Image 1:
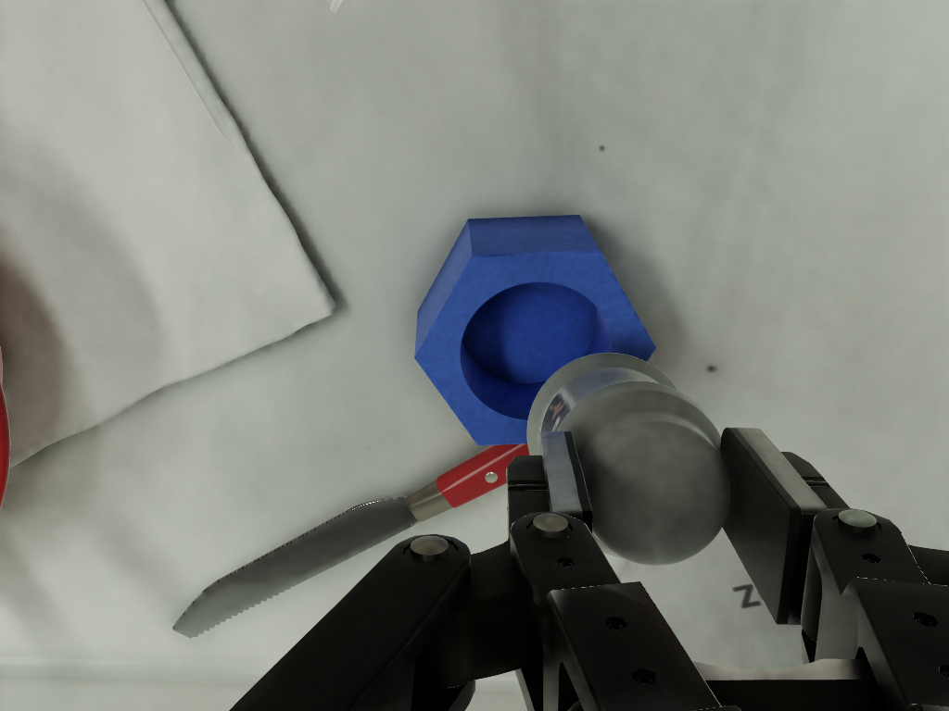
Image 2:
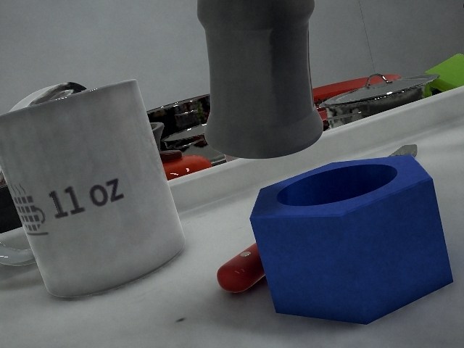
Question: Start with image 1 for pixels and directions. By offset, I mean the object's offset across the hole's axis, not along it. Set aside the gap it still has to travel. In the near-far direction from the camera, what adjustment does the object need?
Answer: Move it nearer the camera.
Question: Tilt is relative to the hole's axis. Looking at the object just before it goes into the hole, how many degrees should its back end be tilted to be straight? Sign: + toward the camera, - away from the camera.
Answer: -20°
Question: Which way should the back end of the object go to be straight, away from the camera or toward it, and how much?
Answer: Away from the camera, 20 degrees.
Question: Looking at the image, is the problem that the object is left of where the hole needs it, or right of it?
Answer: It's right of it.
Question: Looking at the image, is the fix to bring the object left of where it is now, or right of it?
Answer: The fix is to bring it left.
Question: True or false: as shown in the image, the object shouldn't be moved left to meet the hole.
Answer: False
